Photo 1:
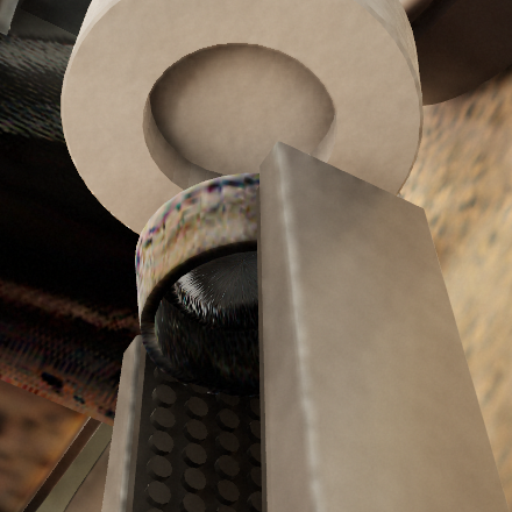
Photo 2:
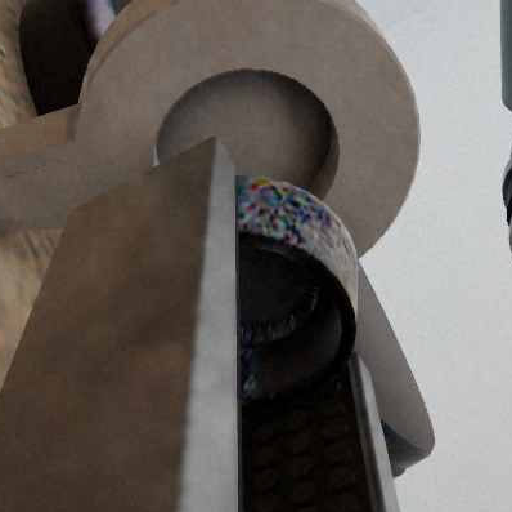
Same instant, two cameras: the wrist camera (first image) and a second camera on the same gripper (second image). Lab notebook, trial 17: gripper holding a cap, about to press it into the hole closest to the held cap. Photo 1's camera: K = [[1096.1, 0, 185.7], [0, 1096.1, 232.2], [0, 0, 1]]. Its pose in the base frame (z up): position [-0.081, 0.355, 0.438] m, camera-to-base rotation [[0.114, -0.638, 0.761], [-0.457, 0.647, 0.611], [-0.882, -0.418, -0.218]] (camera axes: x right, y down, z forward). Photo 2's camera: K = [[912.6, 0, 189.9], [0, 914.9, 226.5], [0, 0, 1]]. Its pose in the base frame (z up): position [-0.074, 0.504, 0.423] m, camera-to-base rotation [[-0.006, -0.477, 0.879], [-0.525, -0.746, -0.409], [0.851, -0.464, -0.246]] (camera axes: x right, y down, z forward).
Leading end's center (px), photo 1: (241, 248)
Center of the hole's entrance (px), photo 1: (238, 129)
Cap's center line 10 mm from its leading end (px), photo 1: (250, 302)
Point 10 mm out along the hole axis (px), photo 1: (234, 165)
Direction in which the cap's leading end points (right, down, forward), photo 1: [-0.08, -0.69, 0.72]
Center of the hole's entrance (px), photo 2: (246, 158)
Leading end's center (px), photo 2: (250, 261)
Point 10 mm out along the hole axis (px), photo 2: (251, 186)
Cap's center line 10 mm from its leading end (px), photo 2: (242, 309)
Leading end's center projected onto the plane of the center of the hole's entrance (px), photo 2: (236, 168)
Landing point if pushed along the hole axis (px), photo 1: (253, 132)
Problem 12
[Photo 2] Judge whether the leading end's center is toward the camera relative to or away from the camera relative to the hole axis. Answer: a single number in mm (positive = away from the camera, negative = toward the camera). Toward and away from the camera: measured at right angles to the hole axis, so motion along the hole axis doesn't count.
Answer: 1.5
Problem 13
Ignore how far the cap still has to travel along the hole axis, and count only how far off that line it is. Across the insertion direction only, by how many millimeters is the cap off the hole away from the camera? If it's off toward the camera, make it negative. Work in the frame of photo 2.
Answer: +1.5 mm
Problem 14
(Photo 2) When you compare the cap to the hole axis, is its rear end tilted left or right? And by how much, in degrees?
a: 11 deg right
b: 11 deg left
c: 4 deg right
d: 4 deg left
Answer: b
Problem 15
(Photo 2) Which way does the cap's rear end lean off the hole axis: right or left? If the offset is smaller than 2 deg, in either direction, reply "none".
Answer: Left
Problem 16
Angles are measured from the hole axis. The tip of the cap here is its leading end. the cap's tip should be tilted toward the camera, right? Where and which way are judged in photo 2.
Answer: no
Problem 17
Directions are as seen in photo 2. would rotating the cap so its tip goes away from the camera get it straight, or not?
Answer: yes
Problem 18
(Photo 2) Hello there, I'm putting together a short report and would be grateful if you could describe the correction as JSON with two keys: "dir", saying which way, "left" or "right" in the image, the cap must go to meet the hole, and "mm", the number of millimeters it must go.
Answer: {"dir": "right", "mm": 1.8}
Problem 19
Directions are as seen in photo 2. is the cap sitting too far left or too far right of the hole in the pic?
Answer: too far left
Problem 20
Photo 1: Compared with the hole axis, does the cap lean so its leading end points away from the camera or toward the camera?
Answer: Toward
